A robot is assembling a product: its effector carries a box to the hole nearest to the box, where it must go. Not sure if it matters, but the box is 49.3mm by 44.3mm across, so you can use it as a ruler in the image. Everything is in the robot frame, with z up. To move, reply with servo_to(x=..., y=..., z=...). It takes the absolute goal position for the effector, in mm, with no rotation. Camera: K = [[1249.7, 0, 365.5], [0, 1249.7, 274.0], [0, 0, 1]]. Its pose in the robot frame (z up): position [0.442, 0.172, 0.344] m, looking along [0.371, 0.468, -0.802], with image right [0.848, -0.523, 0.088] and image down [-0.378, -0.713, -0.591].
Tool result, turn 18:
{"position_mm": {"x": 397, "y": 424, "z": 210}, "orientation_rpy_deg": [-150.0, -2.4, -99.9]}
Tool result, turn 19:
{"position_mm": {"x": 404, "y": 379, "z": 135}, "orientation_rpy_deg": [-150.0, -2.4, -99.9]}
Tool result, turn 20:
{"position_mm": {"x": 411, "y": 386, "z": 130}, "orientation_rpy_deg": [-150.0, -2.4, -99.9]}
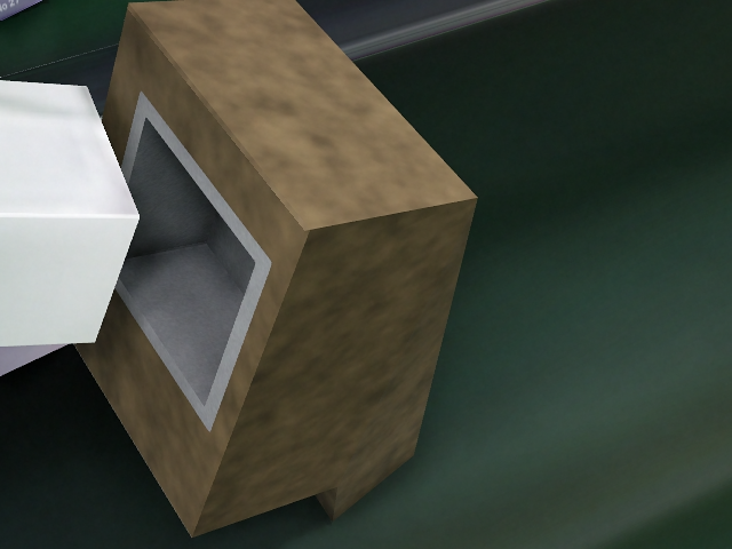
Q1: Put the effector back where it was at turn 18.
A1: servo_to(x=397, y=424, z=210)
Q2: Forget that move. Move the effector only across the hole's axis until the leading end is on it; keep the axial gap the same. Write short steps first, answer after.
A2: Now at {"x": 411, "y": 386, "z": 130}
Move by {"x": 3, "y": -28, "z": 8}
x: 411 + 3 = 414
y: 386 - 28 = 358
z: 130 + 8 = 138
=> servo_to(x=414, y=358, z=138)
